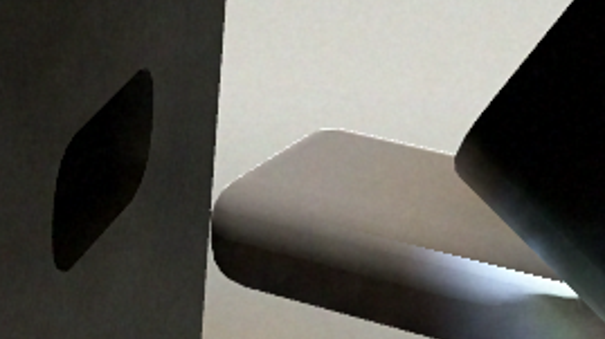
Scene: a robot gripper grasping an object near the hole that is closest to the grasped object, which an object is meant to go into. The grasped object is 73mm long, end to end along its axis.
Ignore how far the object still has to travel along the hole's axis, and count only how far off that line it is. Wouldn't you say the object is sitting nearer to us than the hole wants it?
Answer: No

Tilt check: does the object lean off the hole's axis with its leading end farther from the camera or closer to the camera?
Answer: farther

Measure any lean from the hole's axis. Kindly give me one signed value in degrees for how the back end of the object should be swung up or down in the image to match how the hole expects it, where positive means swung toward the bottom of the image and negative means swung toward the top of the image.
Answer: -2°

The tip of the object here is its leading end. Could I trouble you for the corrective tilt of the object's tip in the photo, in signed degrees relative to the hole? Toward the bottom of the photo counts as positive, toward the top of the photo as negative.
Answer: +2°

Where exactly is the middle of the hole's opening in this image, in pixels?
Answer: (104, 168)

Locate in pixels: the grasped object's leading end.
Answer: (255, 197)

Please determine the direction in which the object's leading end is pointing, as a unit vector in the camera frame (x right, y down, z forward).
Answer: [-0.75, -0.21, 0.63]

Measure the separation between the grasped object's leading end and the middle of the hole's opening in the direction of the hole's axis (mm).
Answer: 7

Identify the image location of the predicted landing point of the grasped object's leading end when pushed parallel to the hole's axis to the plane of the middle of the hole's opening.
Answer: (157, 175)

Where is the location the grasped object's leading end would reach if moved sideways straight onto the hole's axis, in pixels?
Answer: (208, 191)
